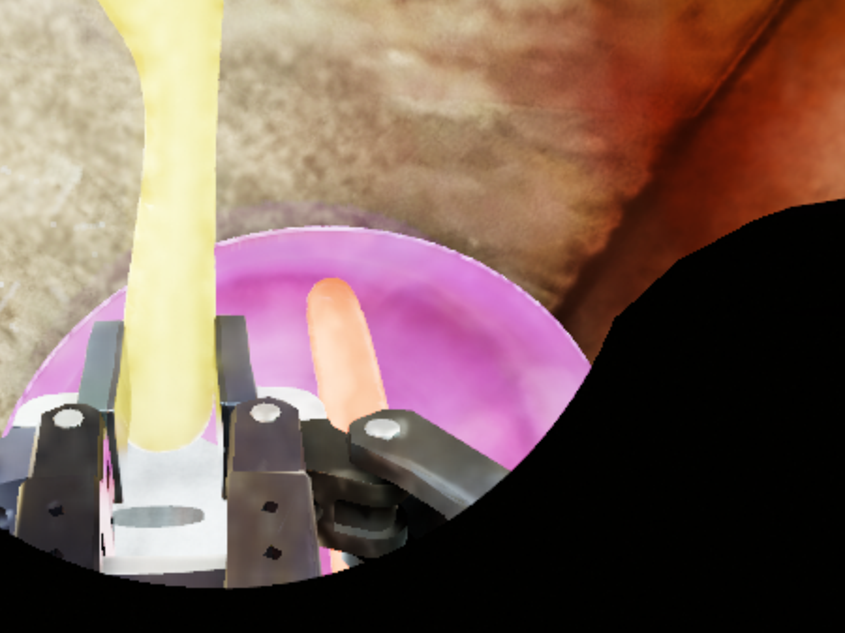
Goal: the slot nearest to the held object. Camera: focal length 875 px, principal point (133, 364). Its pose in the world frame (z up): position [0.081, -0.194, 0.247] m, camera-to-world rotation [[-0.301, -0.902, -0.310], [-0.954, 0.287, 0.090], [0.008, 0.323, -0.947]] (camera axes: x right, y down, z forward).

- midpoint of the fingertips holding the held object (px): (167, 361)
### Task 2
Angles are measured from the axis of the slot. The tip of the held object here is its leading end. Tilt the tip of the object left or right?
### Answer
Left
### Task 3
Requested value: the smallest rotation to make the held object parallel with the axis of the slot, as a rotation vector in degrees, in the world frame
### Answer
[1, -3, -4]
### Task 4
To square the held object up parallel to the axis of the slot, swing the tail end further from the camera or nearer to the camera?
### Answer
nearer
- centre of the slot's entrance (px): (156, 516)
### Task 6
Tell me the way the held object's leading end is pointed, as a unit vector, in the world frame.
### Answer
[-0.88, 0.26, -0.40]
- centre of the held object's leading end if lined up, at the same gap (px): (160, 483)
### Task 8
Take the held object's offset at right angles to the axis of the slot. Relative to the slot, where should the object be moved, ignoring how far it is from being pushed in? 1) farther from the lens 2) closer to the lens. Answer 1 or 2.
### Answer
2
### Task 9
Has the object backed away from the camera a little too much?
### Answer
Yes
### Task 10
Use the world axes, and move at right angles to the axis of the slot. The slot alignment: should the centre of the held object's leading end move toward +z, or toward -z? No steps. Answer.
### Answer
+z
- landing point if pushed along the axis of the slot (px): (159, 483)
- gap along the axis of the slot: 13.2 mm
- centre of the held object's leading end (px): (163, 450)
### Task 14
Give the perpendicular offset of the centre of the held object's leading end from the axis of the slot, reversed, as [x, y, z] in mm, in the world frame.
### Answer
[-3.9, 2.2, 9.0]
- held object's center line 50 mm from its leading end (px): (165, 283)
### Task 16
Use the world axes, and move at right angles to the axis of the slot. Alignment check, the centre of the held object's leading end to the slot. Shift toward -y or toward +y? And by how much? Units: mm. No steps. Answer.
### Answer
+y, 2.2 mm
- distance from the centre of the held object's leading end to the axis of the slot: 10.0 mm
